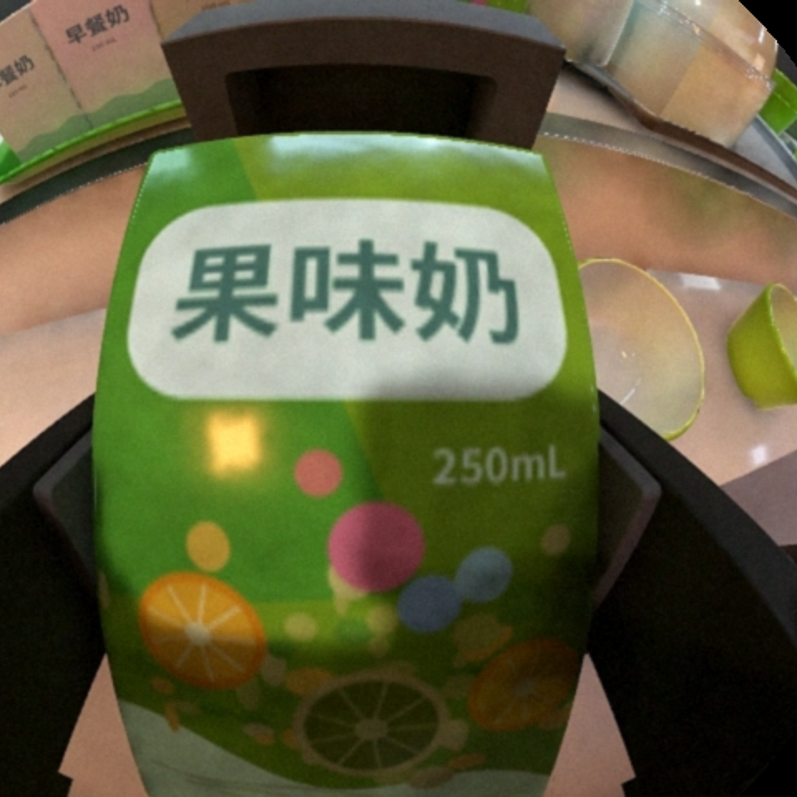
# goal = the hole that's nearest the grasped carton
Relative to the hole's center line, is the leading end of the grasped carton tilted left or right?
Left
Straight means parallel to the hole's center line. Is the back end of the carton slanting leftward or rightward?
It slants rightward.
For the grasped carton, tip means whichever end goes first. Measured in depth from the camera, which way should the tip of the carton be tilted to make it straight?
Away from the camera
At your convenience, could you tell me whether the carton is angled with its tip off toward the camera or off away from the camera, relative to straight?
Toward
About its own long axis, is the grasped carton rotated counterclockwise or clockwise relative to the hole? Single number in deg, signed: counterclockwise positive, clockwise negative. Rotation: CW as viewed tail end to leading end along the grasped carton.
-2.6
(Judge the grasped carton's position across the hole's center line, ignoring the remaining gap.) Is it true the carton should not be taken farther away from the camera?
No
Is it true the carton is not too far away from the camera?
Yes
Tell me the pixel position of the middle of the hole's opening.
(358, 133)
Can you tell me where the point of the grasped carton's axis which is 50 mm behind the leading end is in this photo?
(345, 473)
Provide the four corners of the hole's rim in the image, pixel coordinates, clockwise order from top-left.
(220, 73), (500, 79), (468, 199), (254, 189)
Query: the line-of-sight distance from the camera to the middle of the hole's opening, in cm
11.0 cm
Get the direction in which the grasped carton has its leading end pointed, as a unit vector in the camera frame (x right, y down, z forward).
[0.01, -0.99, 0.15]
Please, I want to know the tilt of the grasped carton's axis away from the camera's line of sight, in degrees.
52.3°
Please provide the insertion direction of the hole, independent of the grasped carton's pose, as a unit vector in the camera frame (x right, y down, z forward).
[0.10, -0.95, 0.30]
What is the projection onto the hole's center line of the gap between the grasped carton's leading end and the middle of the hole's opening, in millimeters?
36.5 mm
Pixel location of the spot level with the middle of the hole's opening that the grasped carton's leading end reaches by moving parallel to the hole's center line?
(361, 114)
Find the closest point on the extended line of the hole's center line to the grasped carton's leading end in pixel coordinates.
(344, 225)
